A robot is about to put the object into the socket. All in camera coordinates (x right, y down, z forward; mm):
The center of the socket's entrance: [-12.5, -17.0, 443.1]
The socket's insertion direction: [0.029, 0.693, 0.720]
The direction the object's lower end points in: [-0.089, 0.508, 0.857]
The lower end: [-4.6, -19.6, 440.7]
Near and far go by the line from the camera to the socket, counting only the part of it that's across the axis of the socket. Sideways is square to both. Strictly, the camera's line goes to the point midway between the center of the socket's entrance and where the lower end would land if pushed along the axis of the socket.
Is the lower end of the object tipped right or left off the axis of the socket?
Left

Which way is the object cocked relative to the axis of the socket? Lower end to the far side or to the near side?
Far side

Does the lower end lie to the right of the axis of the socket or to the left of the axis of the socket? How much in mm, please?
8 mm right
